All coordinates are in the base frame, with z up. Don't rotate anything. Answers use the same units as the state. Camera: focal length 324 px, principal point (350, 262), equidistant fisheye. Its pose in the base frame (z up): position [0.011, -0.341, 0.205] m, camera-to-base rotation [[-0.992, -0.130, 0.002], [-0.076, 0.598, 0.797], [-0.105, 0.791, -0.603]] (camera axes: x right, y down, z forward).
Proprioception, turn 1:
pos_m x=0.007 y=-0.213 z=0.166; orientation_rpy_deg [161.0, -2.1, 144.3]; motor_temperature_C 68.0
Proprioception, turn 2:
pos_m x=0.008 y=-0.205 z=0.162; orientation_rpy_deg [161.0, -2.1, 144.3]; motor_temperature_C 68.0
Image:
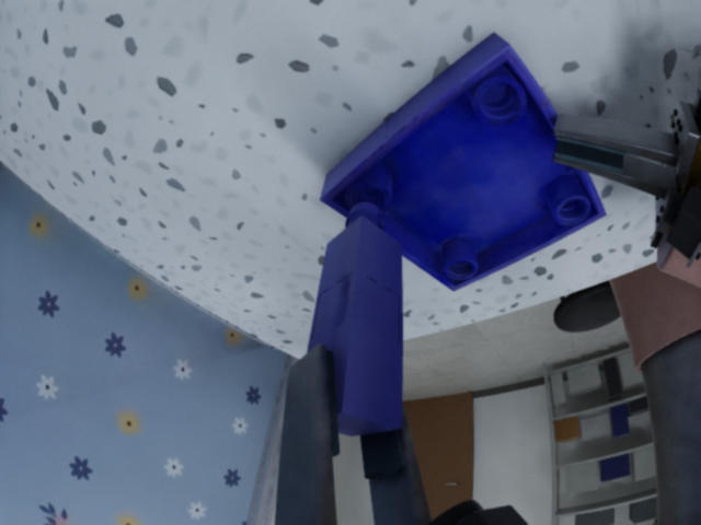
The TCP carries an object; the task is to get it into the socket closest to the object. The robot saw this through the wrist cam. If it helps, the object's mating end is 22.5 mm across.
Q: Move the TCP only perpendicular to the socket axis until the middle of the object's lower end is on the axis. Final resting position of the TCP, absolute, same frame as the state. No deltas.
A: x=0.007 y=-0.192 z=0.162
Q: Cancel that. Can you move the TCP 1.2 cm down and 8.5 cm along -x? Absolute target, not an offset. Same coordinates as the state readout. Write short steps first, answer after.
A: Now at x=0.008 y=-0.205 z=0.162
Move by x=-0.085 y=0.000 z=-0.012
x: 0.008 - 0.085 = -0.077
y: -0.205 + 0.000 = -0.205
z: 0.162 - 0.012 = 0.150
So: x=-0.077 y=-0.205 z=0.150
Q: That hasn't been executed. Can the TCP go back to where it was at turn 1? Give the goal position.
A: x=0.007 y=-0.213 z=0.166
